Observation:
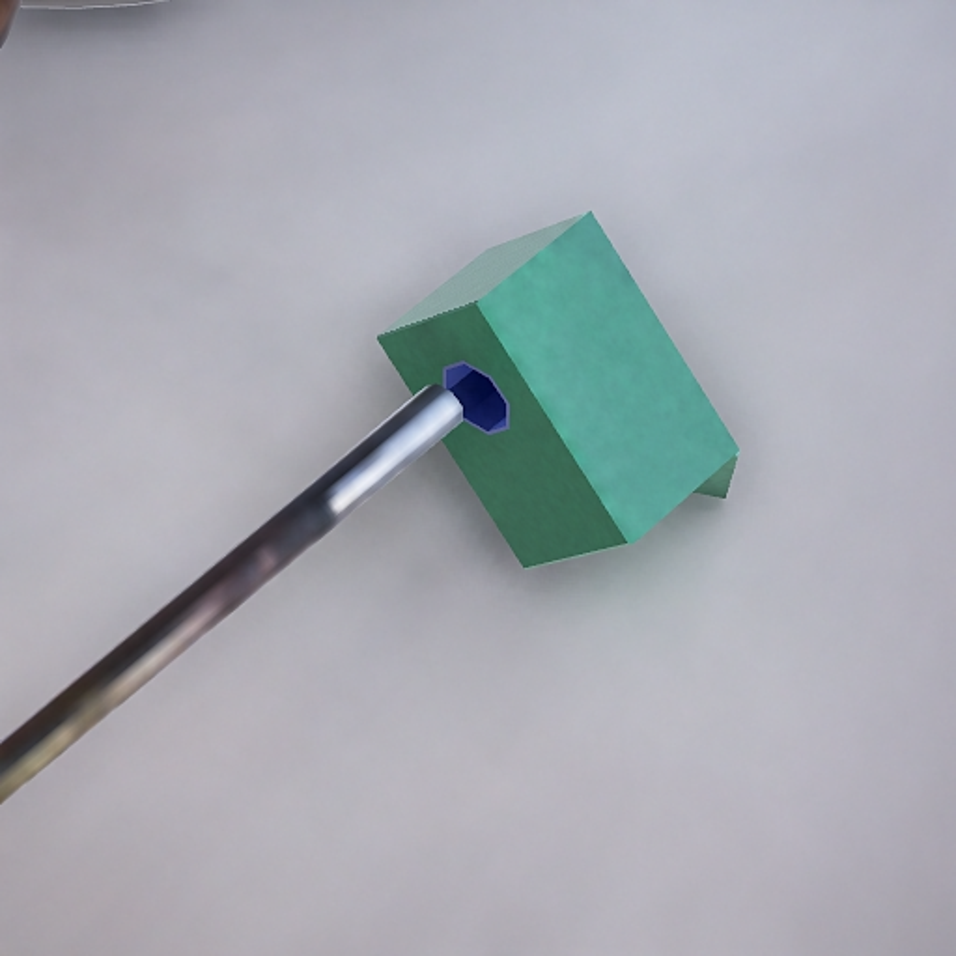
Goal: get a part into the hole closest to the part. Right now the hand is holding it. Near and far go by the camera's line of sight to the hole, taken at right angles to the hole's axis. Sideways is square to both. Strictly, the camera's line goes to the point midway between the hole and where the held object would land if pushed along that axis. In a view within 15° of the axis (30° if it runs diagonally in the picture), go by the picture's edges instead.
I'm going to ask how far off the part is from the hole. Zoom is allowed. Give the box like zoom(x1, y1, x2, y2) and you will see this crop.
zoom(270, 280, 530, 540)
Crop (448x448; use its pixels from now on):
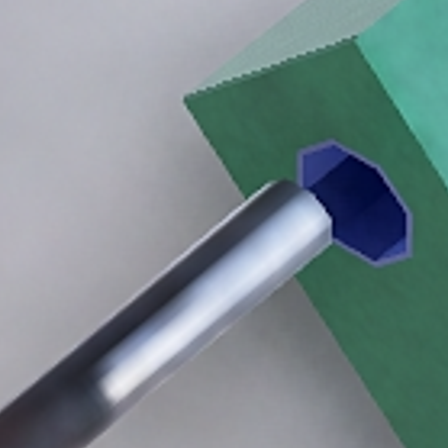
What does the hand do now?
Tilt the part's tail end 2 degrees toward the viewer, pivoting on its leading end. Move the part 2.5 mm toward the bottom of the picture and 3.0 mm away from the viewer. Then push it straight in.
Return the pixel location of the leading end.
[303, 210]
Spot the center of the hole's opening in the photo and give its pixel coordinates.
[354, 203]
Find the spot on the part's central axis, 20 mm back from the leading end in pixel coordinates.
[154, 334]
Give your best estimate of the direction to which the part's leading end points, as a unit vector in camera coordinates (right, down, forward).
[0.66, -0.56, 0.50]
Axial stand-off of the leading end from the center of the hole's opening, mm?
6.6 mm
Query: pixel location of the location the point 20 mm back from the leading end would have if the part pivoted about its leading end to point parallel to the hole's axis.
[156, 330]
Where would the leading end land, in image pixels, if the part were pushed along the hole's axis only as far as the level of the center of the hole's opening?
[351, 171]
